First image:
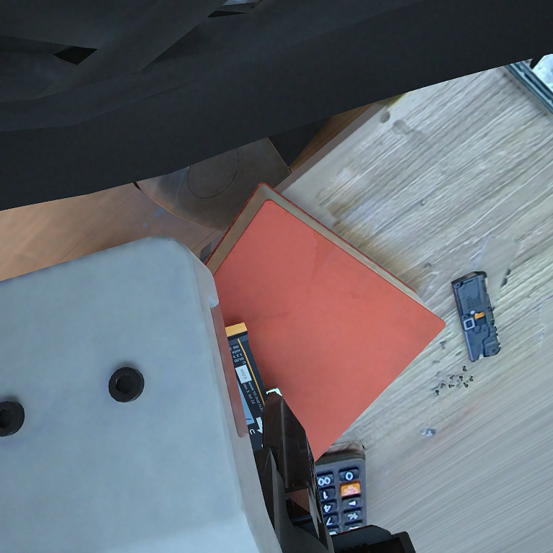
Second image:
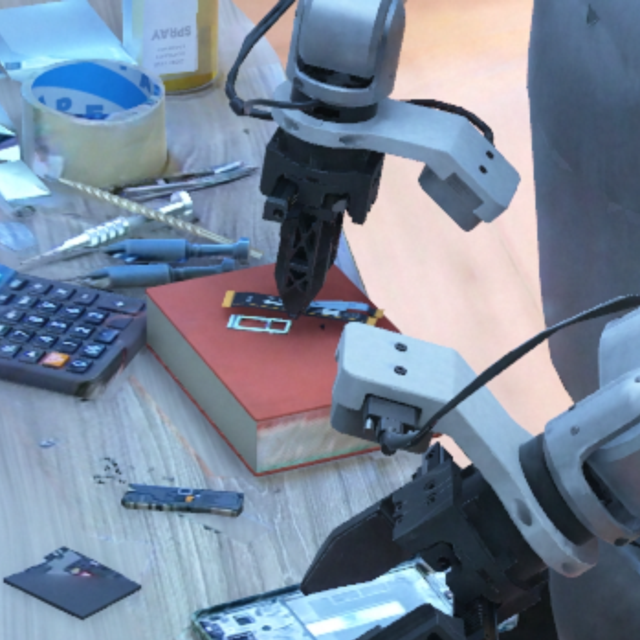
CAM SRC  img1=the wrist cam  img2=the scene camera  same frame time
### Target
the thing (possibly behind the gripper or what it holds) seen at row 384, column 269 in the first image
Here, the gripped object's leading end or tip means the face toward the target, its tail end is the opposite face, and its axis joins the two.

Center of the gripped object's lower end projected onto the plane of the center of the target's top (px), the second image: (301, 324)
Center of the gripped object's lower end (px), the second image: (301, 310)
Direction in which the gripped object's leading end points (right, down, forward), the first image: [-0.10, -0.41, 0.90]
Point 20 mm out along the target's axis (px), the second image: (292, 301)
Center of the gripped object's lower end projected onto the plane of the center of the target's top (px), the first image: (250, 385)
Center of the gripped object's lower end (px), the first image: (251, 398)
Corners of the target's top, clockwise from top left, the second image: (143, 288), (325, 251), (447, 378), (256, 420)
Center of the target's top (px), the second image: (292, 332)
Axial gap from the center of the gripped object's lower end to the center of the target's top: 9.4 mm
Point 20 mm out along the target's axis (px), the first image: (273, 412)
